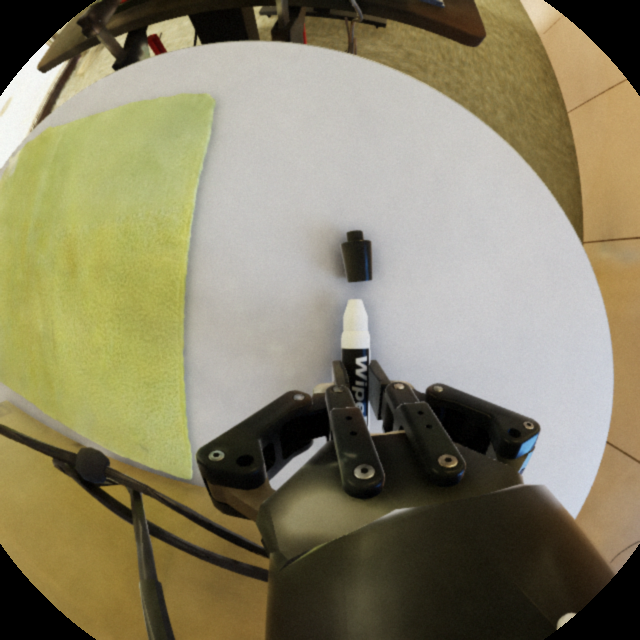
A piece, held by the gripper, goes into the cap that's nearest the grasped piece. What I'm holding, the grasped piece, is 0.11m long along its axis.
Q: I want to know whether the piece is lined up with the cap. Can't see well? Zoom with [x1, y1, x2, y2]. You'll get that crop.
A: [280, 250, 430, 400]
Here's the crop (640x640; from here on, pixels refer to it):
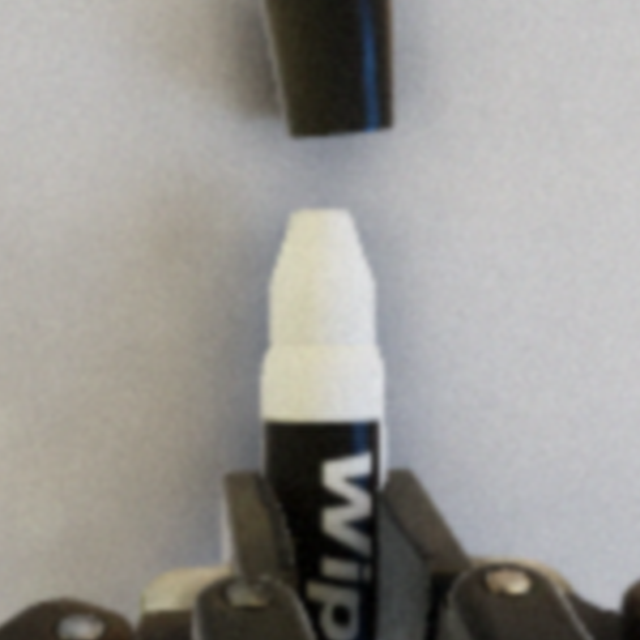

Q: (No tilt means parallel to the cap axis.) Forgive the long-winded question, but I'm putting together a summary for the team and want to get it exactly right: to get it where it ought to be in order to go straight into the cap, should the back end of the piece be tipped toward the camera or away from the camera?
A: Away

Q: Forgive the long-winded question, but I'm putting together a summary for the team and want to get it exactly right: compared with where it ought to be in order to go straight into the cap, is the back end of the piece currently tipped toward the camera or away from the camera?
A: Toward

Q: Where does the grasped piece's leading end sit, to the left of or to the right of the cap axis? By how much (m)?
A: 0.0040 m left

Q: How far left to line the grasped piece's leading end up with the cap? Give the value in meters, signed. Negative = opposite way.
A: -0.0040

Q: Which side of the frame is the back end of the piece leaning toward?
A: Left

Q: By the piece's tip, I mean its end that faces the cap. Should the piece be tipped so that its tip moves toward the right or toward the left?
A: Its tip should move toward the left.

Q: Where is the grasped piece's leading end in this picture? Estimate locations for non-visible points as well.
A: [321, 213]

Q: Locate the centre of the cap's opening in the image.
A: [341, 131]

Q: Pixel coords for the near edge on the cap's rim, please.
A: [342, 132]

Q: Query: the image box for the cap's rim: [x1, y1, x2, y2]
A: [290, 126, 392, 136]

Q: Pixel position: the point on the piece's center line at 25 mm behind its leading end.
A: [322, 391]

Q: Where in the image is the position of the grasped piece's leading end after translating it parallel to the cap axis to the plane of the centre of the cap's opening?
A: [313, 134]

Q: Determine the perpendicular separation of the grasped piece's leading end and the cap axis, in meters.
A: 0.0045
